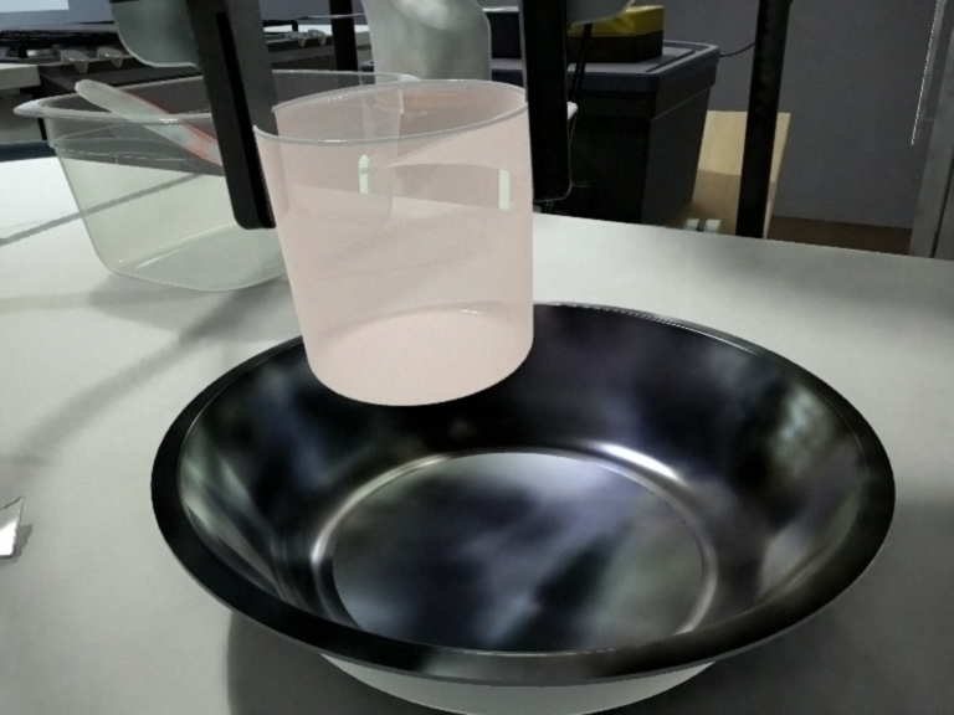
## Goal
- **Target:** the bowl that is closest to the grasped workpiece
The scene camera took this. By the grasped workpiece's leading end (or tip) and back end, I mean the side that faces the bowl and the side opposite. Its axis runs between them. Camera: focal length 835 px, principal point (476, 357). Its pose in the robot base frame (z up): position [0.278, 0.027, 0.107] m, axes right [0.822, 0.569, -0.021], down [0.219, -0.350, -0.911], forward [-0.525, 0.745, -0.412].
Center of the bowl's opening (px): (515, 417)
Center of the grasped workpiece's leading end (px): (422, 353)
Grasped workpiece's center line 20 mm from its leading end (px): (411, 259)
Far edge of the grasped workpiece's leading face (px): (425, 308)
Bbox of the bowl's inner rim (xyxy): [183, 305, 859, 649]
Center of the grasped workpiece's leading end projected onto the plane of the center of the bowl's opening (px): (424, 394)
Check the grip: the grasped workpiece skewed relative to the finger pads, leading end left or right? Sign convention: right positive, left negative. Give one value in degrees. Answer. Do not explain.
-1
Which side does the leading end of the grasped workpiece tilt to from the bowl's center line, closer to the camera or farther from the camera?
Farther
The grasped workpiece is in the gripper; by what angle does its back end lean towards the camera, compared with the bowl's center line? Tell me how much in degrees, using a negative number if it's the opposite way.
4
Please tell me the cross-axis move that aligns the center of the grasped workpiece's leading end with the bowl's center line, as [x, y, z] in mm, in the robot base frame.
[20.9, 1.5, 0.0]
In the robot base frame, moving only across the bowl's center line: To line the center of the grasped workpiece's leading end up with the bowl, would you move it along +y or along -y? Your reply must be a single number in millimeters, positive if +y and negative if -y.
1.5
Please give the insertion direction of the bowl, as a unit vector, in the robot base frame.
[0.00, 0.00, -1.00]
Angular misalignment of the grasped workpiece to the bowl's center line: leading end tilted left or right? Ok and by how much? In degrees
3° right
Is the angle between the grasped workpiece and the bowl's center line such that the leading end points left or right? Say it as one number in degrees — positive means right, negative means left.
3
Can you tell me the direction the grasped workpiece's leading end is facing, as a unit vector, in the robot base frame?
[0.01, 0.08, -1.00]
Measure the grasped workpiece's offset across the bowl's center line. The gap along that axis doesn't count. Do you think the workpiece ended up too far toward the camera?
No
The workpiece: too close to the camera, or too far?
Too far
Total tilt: 5°
